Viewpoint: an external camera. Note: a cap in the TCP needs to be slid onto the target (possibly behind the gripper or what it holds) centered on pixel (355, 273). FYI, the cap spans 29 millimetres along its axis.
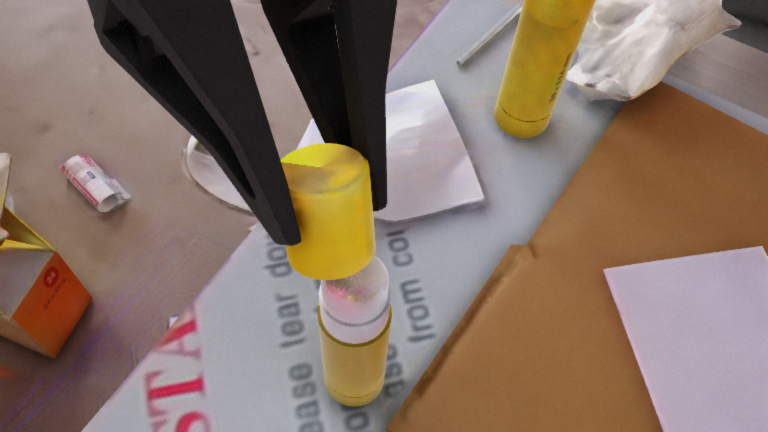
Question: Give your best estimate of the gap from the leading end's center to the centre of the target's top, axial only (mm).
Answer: 7

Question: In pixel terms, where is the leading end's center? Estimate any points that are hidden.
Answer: (331, 249)

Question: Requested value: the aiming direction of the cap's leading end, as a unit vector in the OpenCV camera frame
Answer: [0.05, 0.78, 0.62]

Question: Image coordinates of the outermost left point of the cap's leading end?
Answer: (287, 252)

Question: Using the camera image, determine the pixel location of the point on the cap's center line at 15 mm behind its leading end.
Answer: (326, 208)

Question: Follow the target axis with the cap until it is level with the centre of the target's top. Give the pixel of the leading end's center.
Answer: (332, 261)

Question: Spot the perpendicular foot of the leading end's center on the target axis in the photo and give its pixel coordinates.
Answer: (355, 261)

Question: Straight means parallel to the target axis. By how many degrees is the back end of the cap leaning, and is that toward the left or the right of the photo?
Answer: 4°, toward the left.

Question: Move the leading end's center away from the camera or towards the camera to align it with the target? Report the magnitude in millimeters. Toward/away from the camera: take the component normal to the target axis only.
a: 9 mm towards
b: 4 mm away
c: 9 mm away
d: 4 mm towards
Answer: d

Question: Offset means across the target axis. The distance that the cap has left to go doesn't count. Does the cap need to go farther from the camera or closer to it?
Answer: Closer to the camera, by 4 mm.

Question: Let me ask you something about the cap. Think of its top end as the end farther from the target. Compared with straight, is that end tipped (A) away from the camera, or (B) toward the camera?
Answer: A

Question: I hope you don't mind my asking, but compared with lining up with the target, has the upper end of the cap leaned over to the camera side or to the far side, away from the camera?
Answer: Far side

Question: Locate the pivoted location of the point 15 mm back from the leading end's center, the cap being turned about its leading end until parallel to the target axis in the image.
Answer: (330, 223)
